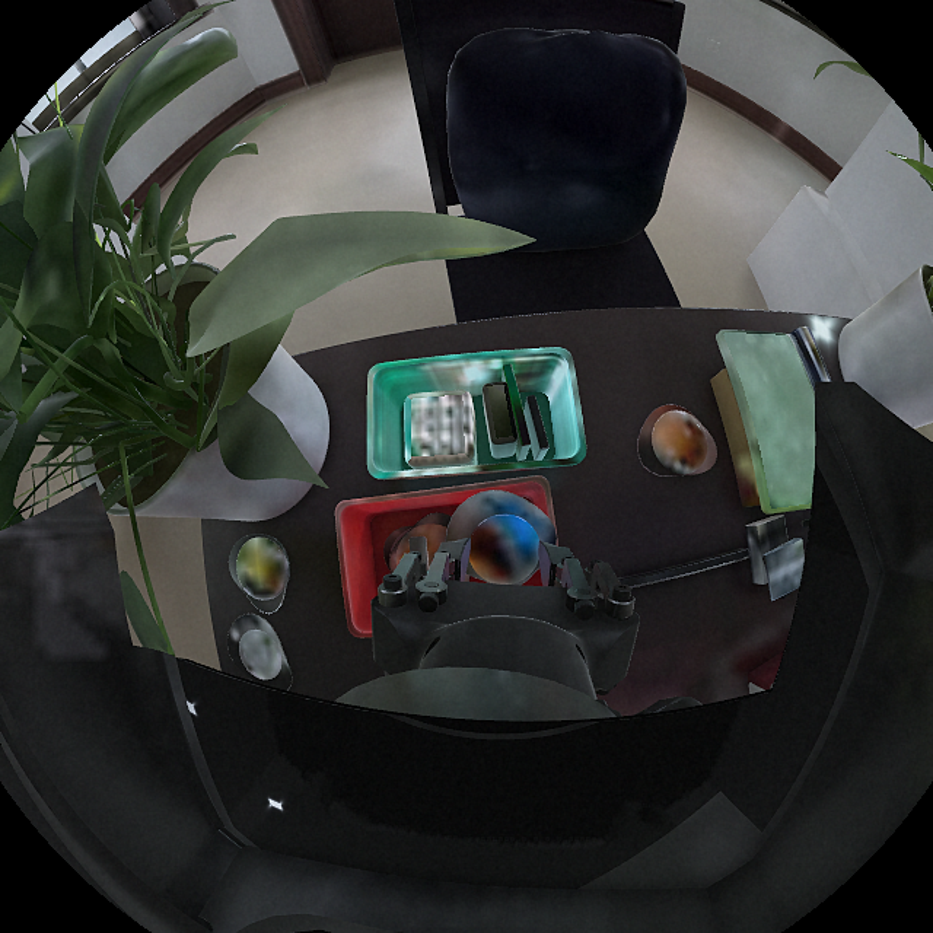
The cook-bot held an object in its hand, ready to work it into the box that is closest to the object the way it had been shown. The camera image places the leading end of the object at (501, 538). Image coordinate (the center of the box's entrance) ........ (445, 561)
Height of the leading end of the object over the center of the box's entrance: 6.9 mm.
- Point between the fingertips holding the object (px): (504, 544)
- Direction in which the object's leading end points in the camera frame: [0.09, 0.05, 0.99]
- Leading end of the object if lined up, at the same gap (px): (444, 561)
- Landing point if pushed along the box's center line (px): (501, 538)
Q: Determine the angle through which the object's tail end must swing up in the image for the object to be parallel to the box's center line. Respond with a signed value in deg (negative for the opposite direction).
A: 8
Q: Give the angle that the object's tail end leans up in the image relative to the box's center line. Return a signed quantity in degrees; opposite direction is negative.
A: -8
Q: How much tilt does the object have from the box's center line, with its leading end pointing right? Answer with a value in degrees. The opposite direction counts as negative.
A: 1
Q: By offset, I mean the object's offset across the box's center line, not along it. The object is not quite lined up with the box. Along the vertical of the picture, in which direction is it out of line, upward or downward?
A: Upward
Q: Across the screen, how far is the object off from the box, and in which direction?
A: 35.7 mm to the right
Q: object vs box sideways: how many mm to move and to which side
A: 35.7 mm, left
